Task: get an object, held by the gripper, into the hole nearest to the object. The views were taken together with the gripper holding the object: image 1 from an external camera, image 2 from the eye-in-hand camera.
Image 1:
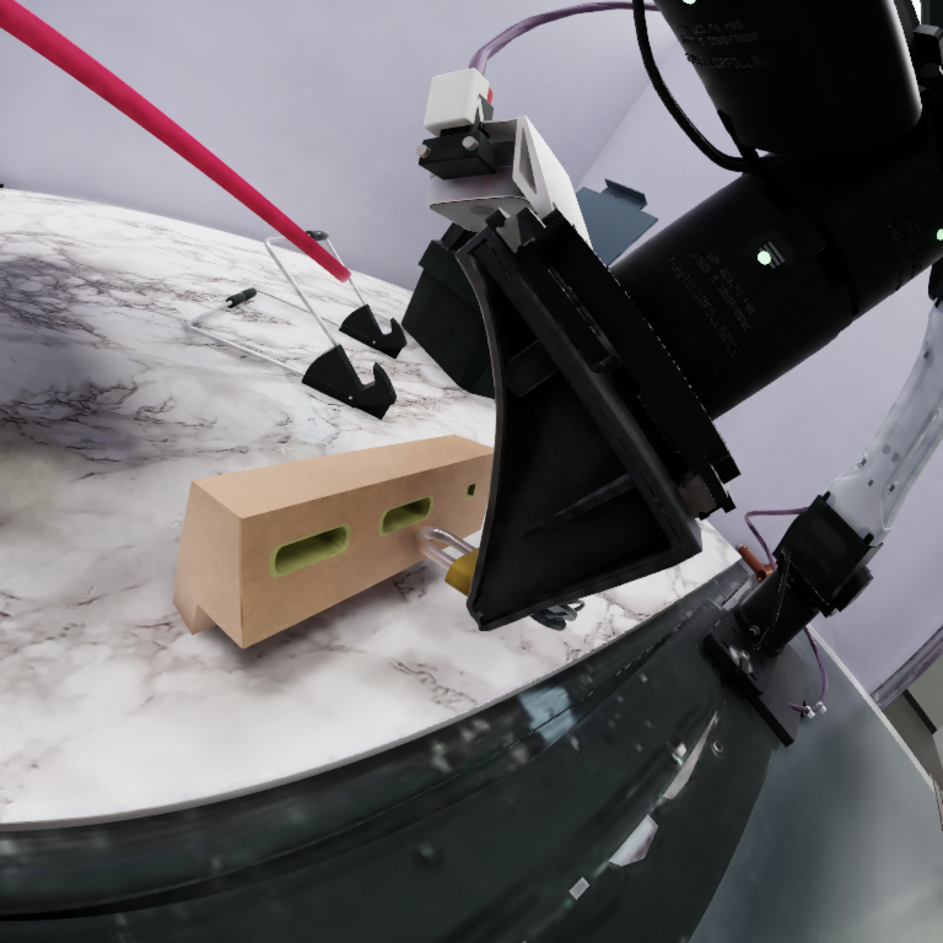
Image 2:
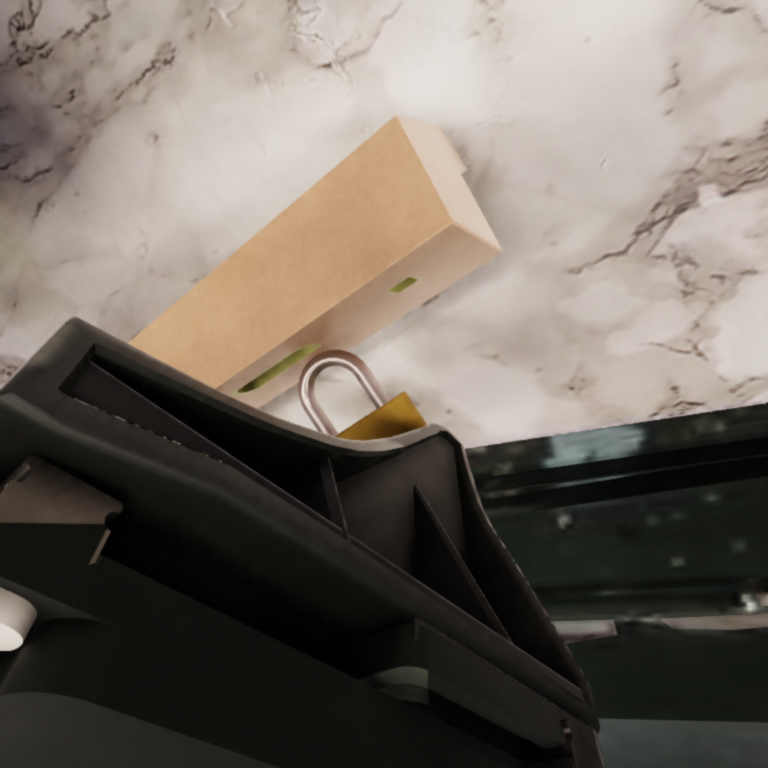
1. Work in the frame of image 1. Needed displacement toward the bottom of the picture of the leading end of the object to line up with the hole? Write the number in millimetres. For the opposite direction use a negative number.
-4
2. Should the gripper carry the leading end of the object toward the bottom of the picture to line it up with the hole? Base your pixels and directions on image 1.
No
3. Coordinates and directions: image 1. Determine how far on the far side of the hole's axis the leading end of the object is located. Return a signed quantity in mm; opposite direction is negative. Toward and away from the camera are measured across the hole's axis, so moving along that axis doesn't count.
12
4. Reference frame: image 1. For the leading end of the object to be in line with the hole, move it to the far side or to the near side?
Near side
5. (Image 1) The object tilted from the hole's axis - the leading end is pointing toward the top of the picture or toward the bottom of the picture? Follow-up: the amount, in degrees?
Up, 7°
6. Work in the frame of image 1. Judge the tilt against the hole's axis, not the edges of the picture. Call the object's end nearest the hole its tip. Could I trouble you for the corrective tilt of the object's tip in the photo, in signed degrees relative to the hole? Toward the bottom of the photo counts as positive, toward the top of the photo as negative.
+7°
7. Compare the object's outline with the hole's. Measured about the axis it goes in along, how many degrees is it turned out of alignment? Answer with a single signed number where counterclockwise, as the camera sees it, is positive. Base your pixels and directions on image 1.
-8 degrees
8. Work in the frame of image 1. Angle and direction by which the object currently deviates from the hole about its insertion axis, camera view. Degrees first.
8° clockwise
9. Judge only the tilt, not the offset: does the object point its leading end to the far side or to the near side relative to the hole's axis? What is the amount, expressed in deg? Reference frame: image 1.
Near side, 8°
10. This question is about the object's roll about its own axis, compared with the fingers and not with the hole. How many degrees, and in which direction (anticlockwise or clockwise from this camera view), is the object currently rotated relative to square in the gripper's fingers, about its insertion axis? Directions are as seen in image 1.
9°, clockwise
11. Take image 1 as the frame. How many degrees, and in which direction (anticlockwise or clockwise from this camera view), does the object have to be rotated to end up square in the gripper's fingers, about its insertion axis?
9°, anticlockwise
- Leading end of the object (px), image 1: (418,529)
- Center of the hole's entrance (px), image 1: (407,514)
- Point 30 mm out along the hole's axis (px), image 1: (473,545)
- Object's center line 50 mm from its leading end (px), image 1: (522,596)
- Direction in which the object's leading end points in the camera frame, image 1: [-0.82, -0.47, 0.33]
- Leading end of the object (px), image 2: (314,356)
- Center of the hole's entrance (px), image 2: (275,370)
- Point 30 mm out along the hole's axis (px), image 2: (317,460)
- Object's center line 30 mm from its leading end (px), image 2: (367,437)
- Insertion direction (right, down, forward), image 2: [-0.44, -0.89, 0.14]
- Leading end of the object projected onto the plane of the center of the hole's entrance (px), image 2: (314,355)
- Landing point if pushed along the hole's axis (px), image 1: (417,529)
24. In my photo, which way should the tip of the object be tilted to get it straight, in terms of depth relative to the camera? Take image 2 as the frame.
Away from the camera
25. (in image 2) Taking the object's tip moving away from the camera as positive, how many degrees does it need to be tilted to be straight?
6°
